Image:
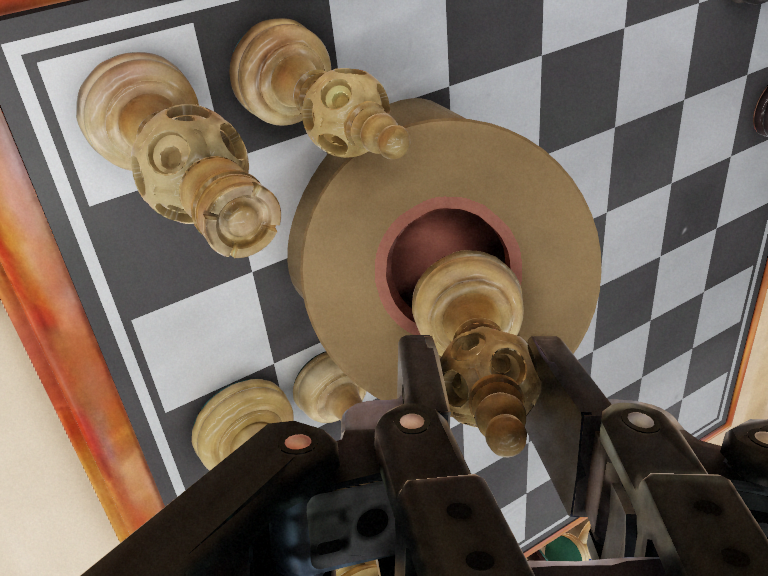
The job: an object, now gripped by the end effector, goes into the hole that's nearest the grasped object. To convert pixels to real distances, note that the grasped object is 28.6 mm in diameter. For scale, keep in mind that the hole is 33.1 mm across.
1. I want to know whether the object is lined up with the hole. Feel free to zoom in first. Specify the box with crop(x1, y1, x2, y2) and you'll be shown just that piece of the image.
crop(310, 120, 650, 460)
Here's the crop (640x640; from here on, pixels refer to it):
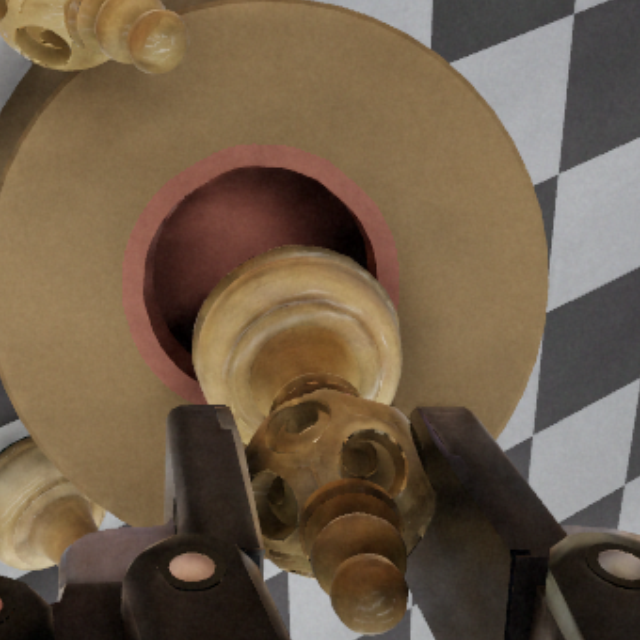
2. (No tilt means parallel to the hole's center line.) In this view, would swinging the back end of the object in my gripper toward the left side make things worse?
No
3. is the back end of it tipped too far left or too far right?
right
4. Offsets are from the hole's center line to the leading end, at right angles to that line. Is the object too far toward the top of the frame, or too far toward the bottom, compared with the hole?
Too far toward the bottom
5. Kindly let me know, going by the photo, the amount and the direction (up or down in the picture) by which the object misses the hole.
Down, 7 mm
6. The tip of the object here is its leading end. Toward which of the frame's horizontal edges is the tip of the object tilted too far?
Toward the top edge
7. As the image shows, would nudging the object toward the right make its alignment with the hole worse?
Yes
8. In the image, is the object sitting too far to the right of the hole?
Yes
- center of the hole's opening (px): (260, 284)
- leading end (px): (295, 342)
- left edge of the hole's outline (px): (142, 283)
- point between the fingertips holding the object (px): (317, 477)
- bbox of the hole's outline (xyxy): [143, 166, 376, 399]
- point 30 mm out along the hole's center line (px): (260, 307)
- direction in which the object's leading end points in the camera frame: [-0.01, -0.35, 0.94]
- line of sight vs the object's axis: 22°
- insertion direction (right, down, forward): [0.09, -0.11, 0.99]
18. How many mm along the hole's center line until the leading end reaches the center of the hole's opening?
Can't tell exactly from nearly end-on: roughly 2 to 23 mm. A side view would settle it.
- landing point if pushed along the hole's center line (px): (294, 337)
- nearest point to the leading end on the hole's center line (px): (260, 287)
